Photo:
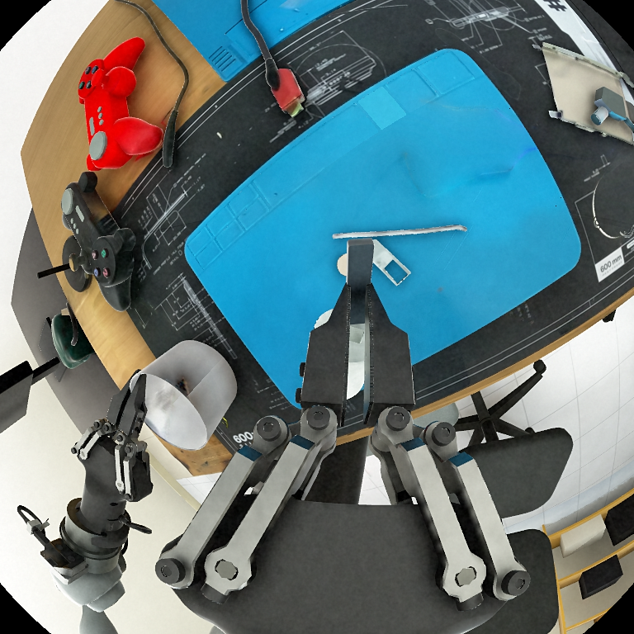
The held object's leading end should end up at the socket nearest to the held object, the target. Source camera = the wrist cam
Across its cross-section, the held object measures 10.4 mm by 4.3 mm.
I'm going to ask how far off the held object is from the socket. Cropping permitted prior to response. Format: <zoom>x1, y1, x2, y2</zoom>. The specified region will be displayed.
<zoom>310, 270, 410, 370</zoom>
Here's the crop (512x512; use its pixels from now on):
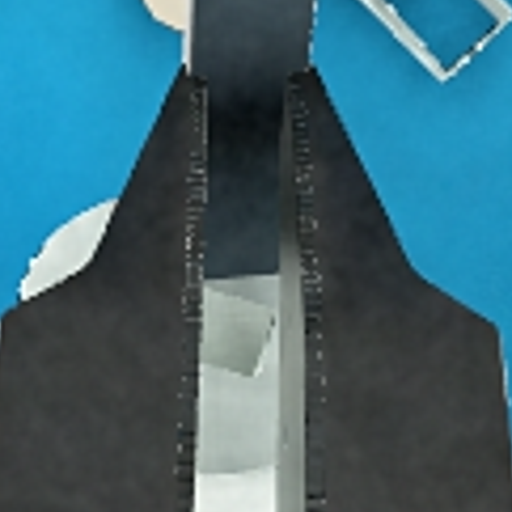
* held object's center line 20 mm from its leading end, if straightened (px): (269,122)
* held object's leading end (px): (231,263)

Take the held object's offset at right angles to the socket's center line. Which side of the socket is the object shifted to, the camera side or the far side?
The far side, 4 mm.

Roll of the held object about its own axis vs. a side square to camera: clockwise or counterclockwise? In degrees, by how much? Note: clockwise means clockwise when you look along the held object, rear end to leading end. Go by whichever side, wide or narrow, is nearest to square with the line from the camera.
11° counterclockwise
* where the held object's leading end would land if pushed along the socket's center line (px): (221,299)
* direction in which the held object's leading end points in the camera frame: [0.06, 0.61, 0.79]

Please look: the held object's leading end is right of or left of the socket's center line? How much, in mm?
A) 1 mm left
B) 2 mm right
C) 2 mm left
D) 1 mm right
B

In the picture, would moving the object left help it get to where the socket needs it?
Yes

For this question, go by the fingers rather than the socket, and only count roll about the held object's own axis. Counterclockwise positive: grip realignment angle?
-8°

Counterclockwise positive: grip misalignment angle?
+8°

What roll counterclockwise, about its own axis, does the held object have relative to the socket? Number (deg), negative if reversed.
21
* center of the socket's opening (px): (195,322)

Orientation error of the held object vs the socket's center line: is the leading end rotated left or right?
right

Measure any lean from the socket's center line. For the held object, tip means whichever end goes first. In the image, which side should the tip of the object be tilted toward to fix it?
Left

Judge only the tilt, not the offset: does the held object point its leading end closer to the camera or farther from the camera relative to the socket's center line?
farther
